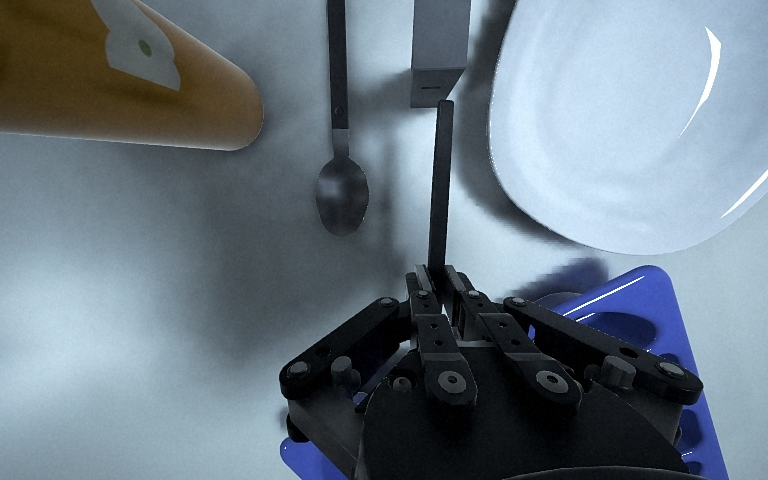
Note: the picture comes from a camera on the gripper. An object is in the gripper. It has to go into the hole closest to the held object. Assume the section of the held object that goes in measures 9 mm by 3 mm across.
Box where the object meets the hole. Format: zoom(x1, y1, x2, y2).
zoom(380, 70, 480, 170)
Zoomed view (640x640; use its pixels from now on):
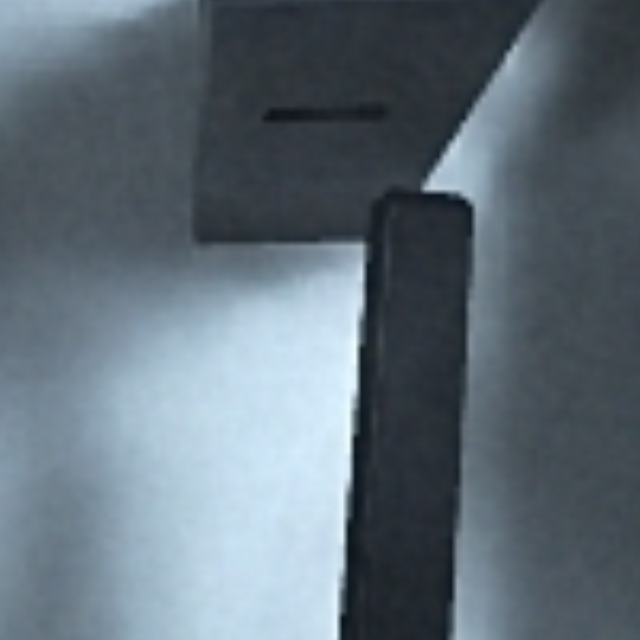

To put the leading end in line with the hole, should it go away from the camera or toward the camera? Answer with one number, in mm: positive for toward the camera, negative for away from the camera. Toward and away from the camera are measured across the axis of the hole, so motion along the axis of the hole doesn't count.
-2.9

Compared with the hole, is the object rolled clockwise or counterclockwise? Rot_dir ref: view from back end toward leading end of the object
clockwise

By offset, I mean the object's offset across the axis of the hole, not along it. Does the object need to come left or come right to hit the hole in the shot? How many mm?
Left, 7.9 mm

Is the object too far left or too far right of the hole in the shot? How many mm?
Right, 7.9 mm

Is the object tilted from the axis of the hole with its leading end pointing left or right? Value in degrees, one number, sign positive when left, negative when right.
-1

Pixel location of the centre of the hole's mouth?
[327, 113]

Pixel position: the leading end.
[423, 191]

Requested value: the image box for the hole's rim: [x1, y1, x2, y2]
[263, 104, 394, 123]

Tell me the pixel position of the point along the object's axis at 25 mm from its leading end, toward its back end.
[402, 517]

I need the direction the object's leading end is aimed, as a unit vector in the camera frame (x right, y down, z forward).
[0.00, -0.96, -0.28]

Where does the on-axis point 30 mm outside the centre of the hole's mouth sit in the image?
[313, 500]

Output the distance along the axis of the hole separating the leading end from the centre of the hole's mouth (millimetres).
6.7 mm

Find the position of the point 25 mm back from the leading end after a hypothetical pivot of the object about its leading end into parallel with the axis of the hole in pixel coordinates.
[405, 517]

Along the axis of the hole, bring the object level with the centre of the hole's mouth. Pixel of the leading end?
[428, 97]
